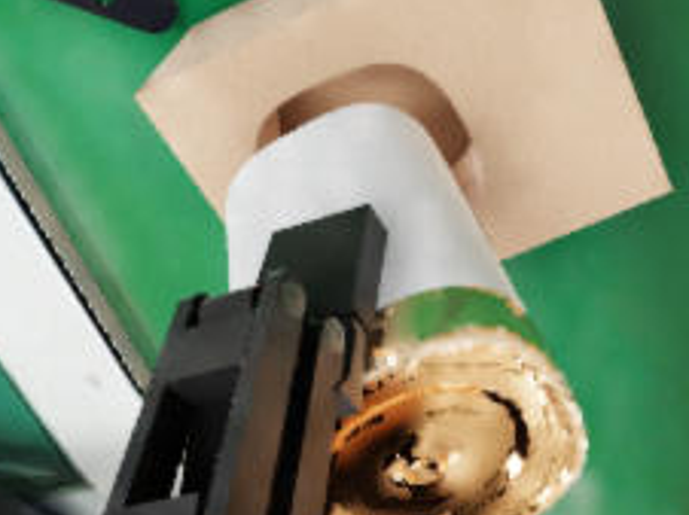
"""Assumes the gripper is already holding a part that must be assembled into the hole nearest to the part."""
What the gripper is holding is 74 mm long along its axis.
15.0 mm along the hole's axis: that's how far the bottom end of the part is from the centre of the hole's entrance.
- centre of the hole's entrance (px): [371, 169]
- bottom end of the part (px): [347, 204]
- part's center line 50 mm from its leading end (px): [394, 359]
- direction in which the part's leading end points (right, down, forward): [-0.27, -0.47, 0.84]
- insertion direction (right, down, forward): [-0.05, -0.43, 0.90]
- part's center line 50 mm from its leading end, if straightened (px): [326, 353]
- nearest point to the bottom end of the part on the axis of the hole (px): [368, 200]
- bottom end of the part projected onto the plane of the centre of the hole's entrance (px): [352, 173]
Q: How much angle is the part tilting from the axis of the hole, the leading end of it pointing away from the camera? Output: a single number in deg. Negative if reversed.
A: -1
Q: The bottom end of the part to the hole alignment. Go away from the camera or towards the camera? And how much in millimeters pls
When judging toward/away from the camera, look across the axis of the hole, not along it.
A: towards, 2 mm
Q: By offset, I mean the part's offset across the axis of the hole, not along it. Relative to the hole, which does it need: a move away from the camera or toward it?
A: toward
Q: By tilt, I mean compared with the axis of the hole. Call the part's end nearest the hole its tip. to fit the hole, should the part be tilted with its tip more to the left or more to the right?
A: right
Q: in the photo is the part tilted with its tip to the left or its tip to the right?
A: left
